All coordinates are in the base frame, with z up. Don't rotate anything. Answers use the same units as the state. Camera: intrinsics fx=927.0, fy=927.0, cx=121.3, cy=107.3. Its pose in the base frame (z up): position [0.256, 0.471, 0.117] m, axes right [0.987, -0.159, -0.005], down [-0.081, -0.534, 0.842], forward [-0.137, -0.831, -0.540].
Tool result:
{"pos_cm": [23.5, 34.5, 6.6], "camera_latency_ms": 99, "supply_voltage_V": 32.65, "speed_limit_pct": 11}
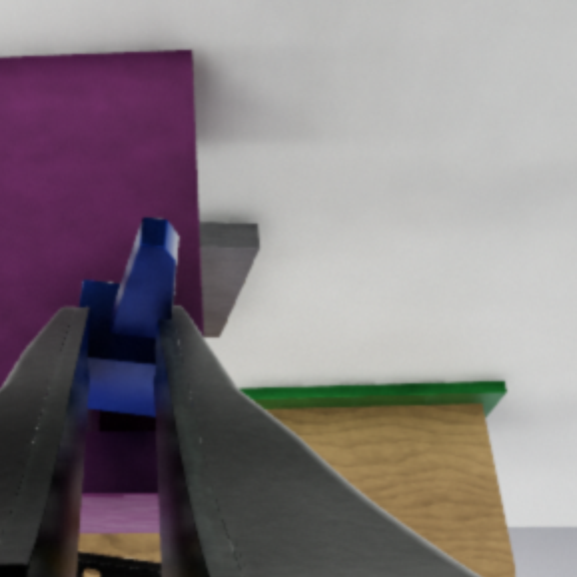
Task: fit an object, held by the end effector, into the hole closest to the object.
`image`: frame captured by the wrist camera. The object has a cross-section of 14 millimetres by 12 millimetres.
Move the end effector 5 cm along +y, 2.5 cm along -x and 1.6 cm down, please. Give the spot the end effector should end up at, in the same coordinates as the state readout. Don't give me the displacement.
[21.0, 39.5, 5.0]
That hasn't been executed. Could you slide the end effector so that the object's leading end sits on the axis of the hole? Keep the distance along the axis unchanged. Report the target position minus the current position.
[0.0, 0.0, 0.2]
